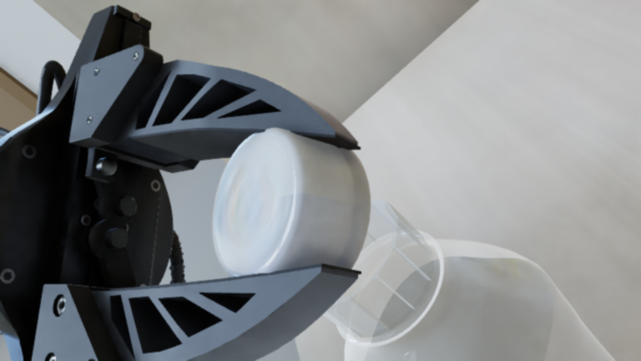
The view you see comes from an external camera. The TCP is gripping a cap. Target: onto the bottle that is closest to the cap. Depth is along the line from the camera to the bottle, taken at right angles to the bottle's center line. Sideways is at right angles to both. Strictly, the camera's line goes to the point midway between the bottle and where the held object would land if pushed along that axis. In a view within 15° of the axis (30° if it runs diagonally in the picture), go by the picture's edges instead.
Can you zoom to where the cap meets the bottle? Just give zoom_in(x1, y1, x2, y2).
zoom_in(210, 50, 490, 330)
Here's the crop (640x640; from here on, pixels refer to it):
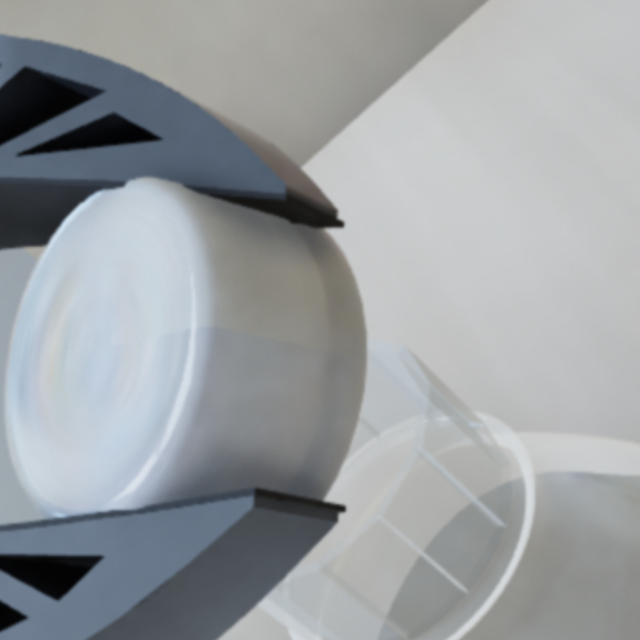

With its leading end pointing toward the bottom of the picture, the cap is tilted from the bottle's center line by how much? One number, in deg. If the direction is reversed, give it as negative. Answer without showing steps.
-22

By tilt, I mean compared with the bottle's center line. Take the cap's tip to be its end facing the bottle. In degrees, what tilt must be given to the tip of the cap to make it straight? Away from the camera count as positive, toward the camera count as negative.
-12°

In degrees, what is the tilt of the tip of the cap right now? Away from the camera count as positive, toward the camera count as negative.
+12°

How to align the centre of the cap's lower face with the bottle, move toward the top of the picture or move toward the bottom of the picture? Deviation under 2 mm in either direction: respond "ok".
ok

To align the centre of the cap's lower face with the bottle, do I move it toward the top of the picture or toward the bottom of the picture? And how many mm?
1.5 mm down

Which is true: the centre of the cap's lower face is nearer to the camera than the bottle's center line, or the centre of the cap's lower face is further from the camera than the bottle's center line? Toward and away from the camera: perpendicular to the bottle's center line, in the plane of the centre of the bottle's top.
Nearer

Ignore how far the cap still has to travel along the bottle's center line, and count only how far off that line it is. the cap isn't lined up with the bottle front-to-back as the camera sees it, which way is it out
forward, toward the camera

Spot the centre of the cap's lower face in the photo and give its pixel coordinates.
(244, 383)

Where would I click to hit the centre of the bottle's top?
(309, 456)

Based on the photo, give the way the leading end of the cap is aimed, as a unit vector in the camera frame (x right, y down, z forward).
[0.76, 0.20, 0.62]

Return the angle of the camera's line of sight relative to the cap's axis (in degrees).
51

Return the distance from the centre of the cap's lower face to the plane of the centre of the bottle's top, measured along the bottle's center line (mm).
14.5

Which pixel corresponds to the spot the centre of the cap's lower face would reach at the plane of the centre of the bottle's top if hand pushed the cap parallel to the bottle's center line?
(322, 452)
